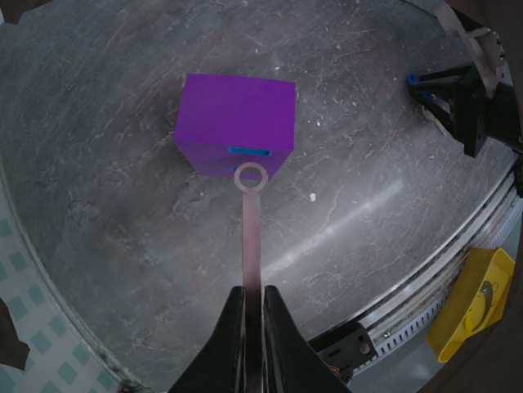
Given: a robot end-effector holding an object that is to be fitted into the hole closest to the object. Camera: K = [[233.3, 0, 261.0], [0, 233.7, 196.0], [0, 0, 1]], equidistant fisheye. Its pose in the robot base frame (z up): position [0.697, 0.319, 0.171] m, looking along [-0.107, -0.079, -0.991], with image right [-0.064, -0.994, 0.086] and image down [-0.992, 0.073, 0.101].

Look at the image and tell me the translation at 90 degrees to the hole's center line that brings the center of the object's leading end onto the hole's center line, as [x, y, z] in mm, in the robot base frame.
[0.8, 0.8, 3.0]
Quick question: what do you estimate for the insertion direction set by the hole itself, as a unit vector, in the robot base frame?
[0.97, -0.15, -0.21]
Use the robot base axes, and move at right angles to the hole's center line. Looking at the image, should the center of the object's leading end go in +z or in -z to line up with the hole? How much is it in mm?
+z, 3.0 mm
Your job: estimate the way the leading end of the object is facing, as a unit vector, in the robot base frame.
[0.92, -0.07, -0.40]
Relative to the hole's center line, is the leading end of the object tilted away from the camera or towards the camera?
Away
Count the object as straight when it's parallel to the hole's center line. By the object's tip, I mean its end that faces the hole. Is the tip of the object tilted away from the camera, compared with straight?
Yes
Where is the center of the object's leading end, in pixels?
(250, 163)
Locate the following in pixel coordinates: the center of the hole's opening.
(249, 151)
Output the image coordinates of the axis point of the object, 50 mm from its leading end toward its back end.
(251, 265)
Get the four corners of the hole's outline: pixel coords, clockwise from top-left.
(230, 147), (270, 151), (268, 155), (230, 152)
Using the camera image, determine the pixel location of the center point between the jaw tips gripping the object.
(252, 297)
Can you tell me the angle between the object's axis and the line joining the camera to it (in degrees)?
65 degrees
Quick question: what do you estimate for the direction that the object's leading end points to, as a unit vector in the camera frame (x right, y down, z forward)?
[-0.02, -0.95, 0.30]
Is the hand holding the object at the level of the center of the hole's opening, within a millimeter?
No
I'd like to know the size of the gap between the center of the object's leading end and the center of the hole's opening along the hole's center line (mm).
5.4 mm
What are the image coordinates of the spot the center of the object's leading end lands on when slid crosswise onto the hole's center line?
(249, 162)
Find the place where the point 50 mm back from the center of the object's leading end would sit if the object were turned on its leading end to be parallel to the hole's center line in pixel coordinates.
(243, 263)
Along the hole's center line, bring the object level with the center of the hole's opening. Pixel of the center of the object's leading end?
(251, 153)
